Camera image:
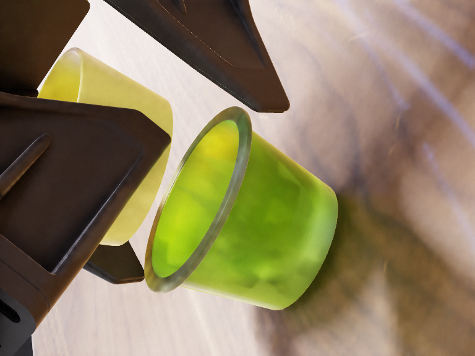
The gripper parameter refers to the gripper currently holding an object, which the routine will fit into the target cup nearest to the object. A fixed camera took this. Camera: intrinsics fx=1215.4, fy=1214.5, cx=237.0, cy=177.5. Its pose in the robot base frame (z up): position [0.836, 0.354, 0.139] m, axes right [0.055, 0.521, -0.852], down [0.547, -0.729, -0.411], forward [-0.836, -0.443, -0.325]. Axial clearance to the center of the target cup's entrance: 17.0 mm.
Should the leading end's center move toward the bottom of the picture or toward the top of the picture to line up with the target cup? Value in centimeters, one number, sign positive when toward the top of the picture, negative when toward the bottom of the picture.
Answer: -0.01
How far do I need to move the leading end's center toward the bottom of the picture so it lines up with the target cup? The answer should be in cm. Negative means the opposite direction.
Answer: 0.01
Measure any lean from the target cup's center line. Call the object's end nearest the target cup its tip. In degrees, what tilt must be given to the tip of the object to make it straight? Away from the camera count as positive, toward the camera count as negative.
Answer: -3°
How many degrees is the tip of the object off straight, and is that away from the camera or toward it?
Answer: 3°, away from the camera
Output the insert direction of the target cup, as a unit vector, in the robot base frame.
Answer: [0.00, 0.00, -1.00]
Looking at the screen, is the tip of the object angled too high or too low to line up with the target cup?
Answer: Too high
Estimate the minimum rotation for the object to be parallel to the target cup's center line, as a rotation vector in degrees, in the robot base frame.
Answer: [-4, -6, 0]
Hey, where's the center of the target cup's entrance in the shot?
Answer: (193, 197)
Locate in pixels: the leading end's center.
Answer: (138, 171)
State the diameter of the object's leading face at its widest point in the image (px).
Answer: 157 px
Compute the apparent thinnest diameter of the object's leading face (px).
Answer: 48 px
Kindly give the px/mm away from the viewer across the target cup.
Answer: 1.1
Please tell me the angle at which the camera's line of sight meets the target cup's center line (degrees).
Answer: 73 degrees
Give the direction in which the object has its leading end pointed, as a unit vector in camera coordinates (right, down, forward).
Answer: [0.87, 0.30, 0.38]
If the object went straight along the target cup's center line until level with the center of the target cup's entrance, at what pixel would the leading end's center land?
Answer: (192, 196)
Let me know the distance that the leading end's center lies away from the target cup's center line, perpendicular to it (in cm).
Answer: 0.05 cm
